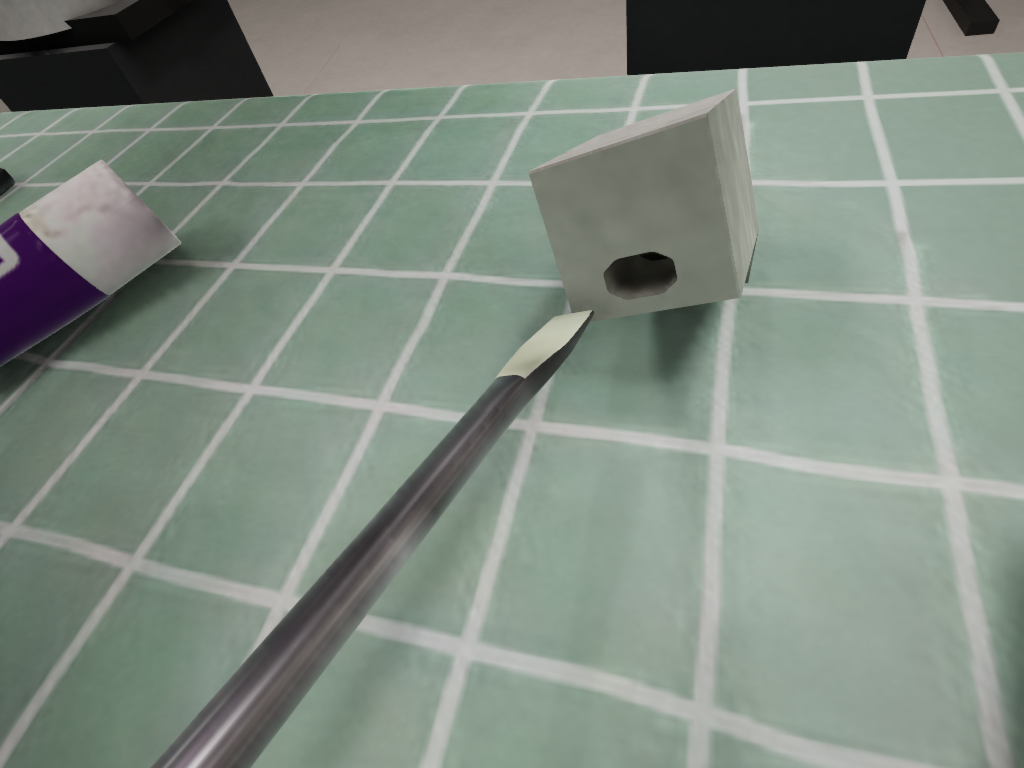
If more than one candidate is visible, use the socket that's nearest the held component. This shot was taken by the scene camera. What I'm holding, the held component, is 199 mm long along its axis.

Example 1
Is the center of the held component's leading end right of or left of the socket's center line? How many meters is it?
left, 0.0088 m
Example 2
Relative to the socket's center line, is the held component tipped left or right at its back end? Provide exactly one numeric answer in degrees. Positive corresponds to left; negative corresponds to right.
0.8
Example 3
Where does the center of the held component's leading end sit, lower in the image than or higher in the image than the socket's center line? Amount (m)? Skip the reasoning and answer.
lower, 0.0051 m
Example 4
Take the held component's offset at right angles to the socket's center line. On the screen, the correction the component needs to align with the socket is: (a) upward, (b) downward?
(a) upward
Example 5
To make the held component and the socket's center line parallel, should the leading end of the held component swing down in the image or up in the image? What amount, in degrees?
down, 1.2 deg
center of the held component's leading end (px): (573, 315)
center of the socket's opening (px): (639, 276)
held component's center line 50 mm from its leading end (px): (422, 500)
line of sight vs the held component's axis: 31.8 deg
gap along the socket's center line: 0.0103 m
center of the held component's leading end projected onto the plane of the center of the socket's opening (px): (591, 294)
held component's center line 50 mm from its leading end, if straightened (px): (426, 495)
